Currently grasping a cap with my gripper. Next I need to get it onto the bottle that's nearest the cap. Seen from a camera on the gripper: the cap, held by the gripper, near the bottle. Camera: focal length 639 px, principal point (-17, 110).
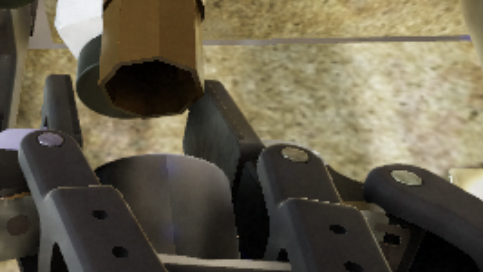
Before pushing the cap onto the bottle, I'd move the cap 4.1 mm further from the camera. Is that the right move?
Not yet. Swing the cap's tail end 4.7° to the left and 4.8° nearer to the camera, pivoting on its leading end. Then make that move, and guide it straight on.
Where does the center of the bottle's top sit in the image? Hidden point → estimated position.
(151, 89)
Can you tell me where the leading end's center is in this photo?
(152, 183)
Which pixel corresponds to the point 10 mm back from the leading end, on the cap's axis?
(156, 227)
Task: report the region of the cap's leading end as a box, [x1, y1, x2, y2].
[81, 150, 228, 210]
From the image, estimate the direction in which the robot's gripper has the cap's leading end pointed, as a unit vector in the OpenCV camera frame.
[0.06, -0.85, 0.52]
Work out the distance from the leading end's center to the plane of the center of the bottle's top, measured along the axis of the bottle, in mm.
28.8
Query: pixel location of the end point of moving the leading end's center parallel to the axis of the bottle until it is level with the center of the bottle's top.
(154, 79)
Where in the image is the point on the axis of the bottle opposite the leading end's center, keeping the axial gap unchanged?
(149, 192)
